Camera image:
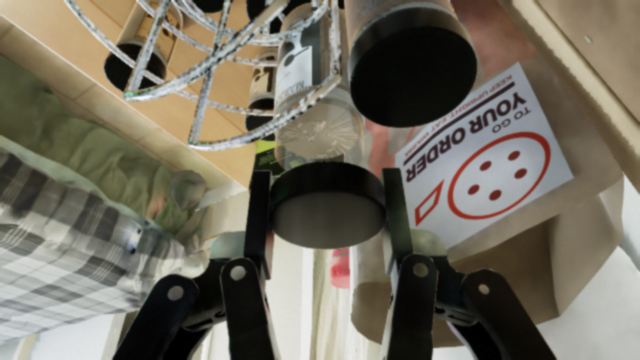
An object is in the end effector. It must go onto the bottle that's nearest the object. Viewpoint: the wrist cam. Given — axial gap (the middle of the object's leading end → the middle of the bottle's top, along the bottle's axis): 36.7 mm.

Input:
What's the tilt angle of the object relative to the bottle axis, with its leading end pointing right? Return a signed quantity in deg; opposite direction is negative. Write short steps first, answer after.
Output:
Leading end at (326, 196)
10 mm back along its center line: (327, 218)
If it were straight, that would be at (327, 218)
The difference has a component of 0.1 px left
At about 2.62 px/mm, that's 0.1 / 2.62 = 0.0 mm
Its tail end leans asin(0.0 / 10) = 0° that way
Final answer: 0

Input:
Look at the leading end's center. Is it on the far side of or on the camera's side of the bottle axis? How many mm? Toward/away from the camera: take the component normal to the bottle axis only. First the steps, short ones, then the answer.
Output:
Leading end at (326, 196), bottle at (319, 133)
Gap along the axis ≈ 36.7 mm
Pushed straight on, it lands at (324, 129)
Its miss has a component of 4.4 px towards the camera
Scale that way ≈ 1.51 px/mm
Offset = 4.4 / 1.51 = 2.9 mm
Final answer: Camera's side, 2.9 mm

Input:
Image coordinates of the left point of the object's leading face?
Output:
(270, 197)

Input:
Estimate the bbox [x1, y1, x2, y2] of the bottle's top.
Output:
[278, 103, 359, 159]
